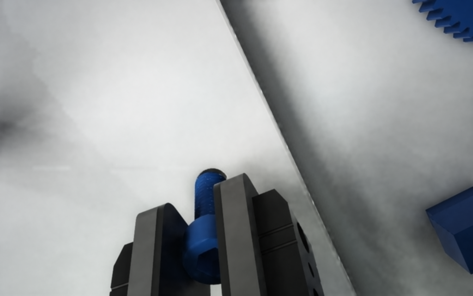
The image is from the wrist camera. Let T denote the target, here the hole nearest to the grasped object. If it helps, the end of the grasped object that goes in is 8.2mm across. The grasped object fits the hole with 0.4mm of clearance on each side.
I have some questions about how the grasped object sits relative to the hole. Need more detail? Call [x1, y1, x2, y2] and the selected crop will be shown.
[120, 130, 270, 280]
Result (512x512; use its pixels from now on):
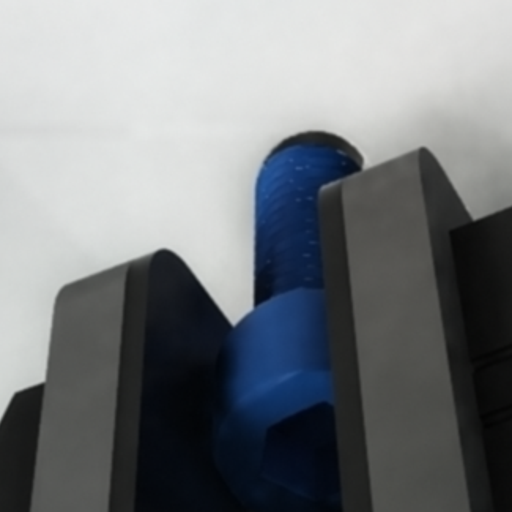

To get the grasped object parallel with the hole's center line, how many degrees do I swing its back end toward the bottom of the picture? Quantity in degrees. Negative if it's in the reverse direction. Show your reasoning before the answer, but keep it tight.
Leading end at [311, 187]
20 mm back along its center line: [316, 365]
If it were straight, that would be at [313, 262]
The difference has a component of 108.3 px toward the bottom of the picture
At about 15.31 px/mm, that's 108.3 / 15.31 = 7.1 mm
Its back end leans asin(7.1 / 20) = 21° that way, so its leading end points toward the top of the picture
Final answer: -21

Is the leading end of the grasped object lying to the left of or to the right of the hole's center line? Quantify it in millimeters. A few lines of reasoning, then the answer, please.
Leading end at [311, 187], hole at [315, 187]
Gap along the axis ≈ 12.8 mm
Pushed straight in, it lands at [309, 149]
Its miss has a component of 5.4 px to the left
Scale that way ≈ 12.55 px/mm
Offset = 5.4 / 12.55 = 0.4 mm
Final answer: Left, 0.4 mm

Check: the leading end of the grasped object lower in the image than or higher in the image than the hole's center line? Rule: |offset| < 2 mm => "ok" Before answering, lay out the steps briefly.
Leading end at [311, 187], hole at [315, 187]
Gap along the axis ≈ 12.8 mm
Pushed straight in, it lands at [309, 149]
Its miss has a component of 37.8 px toward the top of the picture
Scale that way ≈ 12.28 px/mm
Offset = 37.8 / 12.28 = 3.1 mm
Final answer: Higher
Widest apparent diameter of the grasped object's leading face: 112 px
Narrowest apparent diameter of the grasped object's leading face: 93 px
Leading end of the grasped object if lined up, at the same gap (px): [317, 228]
